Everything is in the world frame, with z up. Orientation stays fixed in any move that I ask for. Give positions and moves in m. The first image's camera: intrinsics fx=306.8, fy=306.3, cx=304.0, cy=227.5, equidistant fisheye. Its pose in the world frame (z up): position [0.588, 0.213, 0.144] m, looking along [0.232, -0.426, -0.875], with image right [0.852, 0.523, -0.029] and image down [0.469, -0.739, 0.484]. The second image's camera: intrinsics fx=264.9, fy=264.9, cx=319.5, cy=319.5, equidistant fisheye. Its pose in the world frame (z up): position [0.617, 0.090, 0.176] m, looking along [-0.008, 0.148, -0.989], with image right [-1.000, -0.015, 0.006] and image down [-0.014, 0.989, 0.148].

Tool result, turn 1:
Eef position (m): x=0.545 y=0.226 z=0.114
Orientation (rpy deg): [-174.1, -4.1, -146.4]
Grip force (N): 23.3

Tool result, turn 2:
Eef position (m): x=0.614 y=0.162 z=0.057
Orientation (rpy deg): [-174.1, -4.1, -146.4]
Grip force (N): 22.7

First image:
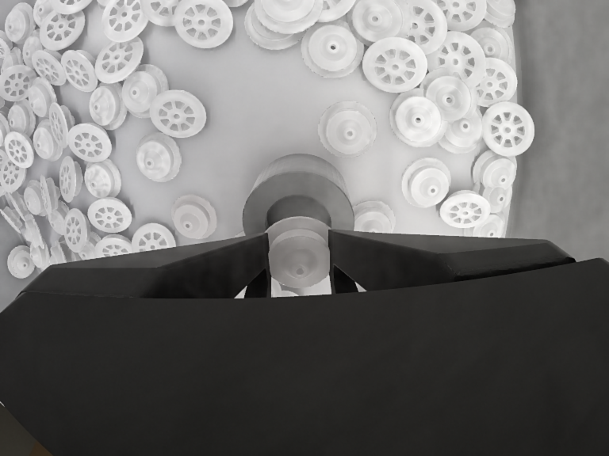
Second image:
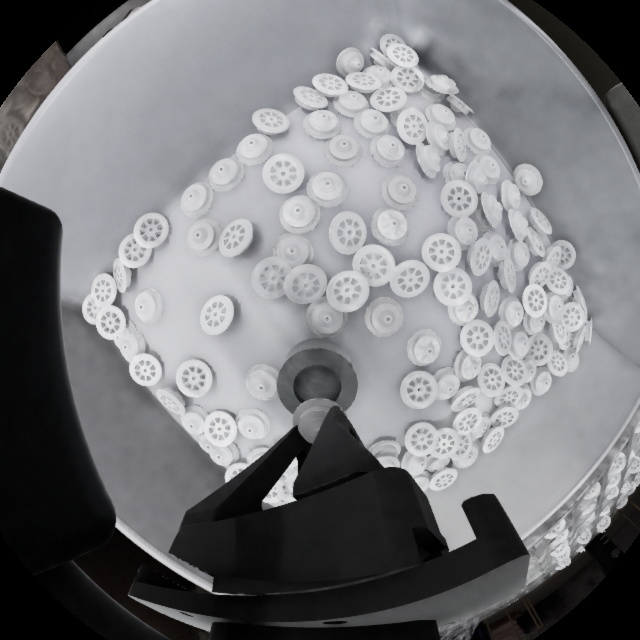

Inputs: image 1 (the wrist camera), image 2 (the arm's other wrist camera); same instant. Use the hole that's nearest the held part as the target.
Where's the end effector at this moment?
x=0.614 y=0.162 z=0.057
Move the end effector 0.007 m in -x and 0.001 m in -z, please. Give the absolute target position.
x=0.607 y=0.162 z=0.056
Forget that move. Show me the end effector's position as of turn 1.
x=0.545 y=0.226 z=0.114
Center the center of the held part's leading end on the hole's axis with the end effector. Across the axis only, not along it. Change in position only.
x=0.002 y=-0.006 z=0.000
